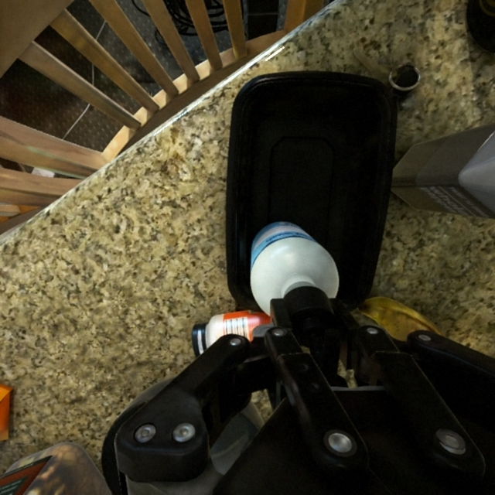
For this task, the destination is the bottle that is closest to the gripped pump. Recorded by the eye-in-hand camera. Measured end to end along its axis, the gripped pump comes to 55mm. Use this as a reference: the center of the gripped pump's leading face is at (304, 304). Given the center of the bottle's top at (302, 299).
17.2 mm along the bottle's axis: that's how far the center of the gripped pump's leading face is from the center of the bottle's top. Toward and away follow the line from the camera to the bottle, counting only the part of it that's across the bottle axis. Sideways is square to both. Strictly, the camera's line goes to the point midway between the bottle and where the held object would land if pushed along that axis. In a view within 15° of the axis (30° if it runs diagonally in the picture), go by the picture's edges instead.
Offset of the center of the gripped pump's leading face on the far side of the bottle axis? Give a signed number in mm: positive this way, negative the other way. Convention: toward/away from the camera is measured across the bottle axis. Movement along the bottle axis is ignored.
-3.9

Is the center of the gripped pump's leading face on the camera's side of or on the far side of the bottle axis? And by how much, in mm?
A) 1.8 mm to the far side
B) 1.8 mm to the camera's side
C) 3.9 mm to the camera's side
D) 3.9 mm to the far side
C

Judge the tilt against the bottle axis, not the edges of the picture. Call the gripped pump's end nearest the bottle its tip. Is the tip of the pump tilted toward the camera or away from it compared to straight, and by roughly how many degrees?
Toward the camera, 16°

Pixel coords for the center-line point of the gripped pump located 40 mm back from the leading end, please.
(320, 362)

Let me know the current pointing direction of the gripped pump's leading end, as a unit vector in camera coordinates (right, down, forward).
[-0.01, -0.48, 0.88]

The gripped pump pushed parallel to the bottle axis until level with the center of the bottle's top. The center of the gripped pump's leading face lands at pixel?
(299, 294)

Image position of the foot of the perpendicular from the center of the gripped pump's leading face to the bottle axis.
(307, 310)
